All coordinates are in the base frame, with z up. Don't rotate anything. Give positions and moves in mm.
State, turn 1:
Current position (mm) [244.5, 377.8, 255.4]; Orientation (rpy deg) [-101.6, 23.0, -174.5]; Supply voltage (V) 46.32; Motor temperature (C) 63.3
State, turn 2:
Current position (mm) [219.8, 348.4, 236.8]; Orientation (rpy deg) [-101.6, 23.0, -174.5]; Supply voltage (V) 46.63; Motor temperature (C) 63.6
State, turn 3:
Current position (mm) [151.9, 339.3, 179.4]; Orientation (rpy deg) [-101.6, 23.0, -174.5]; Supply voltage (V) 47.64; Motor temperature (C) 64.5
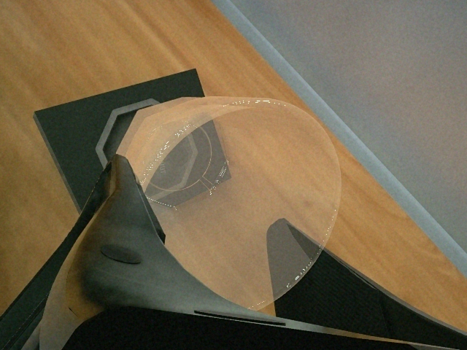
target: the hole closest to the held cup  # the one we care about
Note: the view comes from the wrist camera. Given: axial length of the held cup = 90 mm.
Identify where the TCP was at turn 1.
[244.5, 377.8, 255.4]
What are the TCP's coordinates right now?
[151.9, 339.3, 179.4]
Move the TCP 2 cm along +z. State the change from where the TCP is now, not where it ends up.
[0.0, 0.0, 20.0]
